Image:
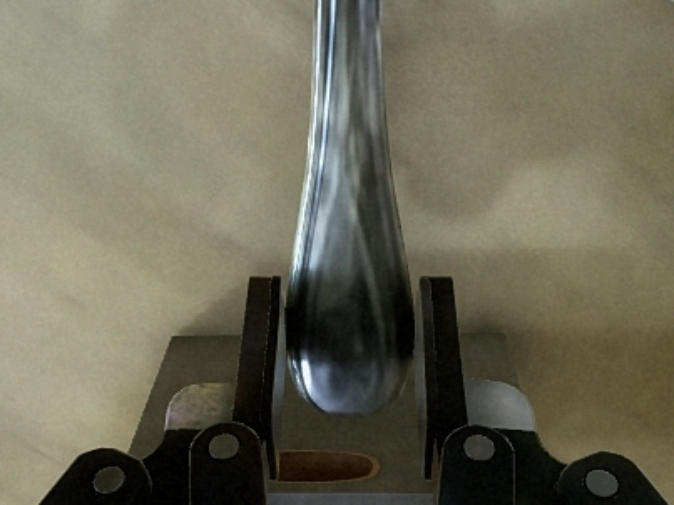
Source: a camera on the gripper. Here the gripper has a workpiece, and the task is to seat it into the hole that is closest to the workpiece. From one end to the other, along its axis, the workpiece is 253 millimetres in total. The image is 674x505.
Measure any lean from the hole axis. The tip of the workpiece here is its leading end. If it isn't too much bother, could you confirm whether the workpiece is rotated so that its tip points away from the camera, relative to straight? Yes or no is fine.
No

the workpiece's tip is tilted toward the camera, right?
yes

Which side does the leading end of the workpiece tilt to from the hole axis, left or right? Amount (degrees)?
2 deg left

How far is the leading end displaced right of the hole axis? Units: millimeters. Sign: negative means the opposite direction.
11

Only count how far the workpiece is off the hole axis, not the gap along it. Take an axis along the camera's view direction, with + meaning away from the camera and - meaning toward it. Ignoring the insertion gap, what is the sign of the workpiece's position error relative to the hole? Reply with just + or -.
+

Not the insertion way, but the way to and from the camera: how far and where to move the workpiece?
1 mm closer to the camera
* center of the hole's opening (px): [304, 466]
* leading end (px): [349, 416]
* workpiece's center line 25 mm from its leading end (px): [349, 316]
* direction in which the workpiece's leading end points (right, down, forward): [0.01, 0.91, 0.42]
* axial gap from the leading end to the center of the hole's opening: 13 mm
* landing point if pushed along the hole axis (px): [350, 460]
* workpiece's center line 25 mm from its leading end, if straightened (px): [346, 323]
